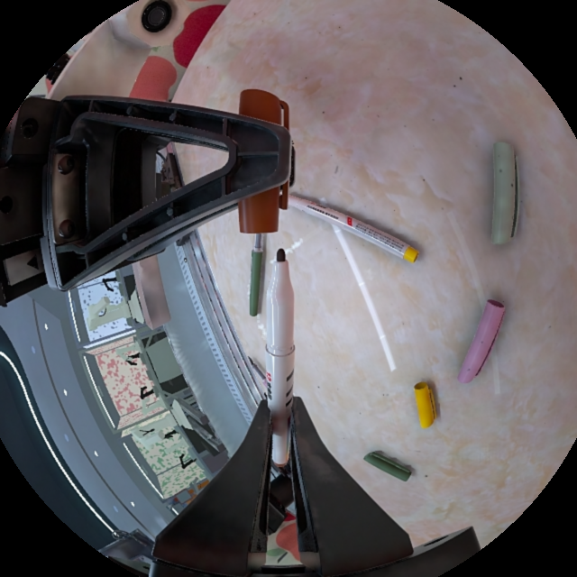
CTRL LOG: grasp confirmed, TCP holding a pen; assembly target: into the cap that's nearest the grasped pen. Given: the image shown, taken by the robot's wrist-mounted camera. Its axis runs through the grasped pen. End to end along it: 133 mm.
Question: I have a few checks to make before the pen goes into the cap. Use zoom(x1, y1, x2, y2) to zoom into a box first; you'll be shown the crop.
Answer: zoom(190, 200, 350, 360)
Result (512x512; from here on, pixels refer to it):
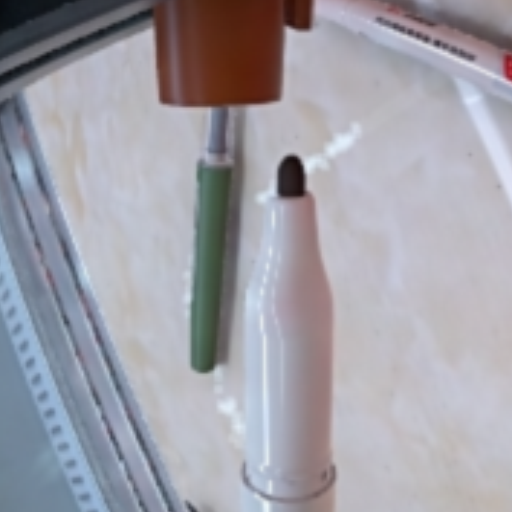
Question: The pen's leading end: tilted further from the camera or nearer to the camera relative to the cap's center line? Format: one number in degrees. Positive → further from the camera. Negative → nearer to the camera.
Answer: -5
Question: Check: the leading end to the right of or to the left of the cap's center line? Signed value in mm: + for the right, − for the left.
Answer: 6
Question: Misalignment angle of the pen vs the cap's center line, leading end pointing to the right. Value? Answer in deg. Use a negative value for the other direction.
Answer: 0
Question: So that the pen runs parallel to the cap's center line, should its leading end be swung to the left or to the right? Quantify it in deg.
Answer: 0 degrees
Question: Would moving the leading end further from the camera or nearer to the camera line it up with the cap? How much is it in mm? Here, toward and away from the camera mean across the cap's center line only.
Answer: Unclear from this view: probably between 2 mm nearer and 9 mm further. I'd look again from closer, or from another side.
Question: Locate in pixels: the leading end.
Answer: [291, 154]
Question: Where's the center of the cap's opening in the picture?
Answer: [220, 101]
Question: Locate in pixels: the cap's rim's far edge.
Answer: [223, 96]
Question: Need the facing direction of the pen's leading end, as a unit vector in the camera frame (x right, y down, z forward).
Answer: [0.02, -0.91, -0.41]
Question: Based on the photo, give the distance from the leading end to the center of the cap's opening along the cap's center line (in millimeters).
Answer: 4
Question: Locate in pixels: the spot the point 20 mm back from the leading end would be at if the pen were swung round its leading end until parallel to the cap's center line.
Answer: [291, 372]
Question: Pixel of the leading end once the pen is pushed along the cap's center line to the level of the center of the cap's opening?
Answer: [291, 104]
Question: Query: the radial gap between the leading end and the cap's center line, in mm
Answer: 7
